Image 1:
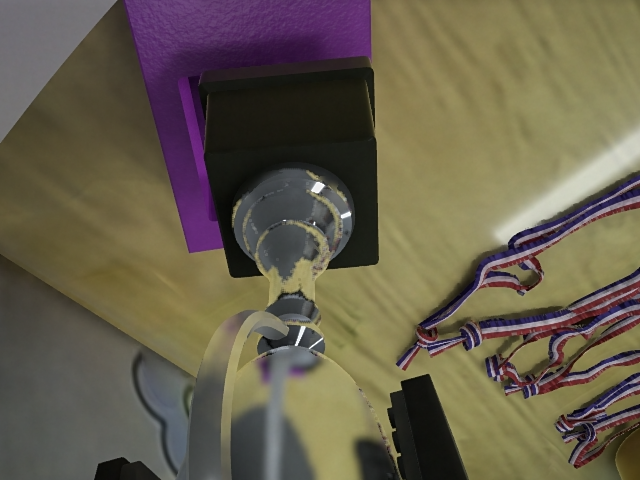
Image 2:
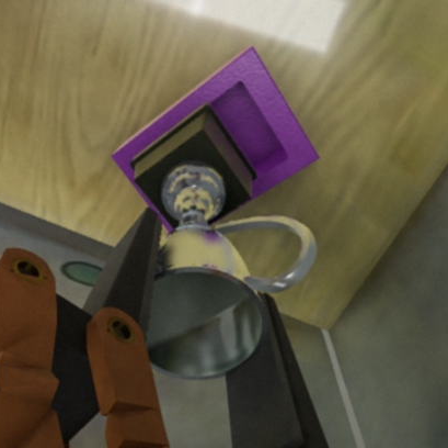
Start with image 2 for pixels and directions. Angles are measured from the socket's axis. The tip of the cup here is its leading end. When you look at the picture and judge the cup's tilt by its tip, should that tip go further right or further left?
The tip should go further right.
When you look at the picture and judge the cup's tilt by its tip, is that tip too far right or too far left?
The tip is too far left.
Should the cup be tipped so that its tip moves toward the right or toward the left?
Its tip should move toward the right.
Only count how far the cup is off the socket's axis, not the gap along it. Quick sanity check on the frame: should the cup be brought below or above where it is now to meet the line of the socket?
Above
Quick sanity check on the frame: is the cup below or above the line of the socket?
Below
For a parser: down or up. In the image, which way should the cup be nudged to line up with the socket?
up
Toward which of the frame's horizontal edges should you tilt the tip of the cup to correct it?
Toward the bottom edge
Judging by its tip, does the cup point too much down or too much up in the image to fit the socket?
up
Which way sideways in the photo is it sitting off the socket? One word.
left
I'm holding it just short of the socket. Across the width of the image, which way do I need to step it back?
To the right.
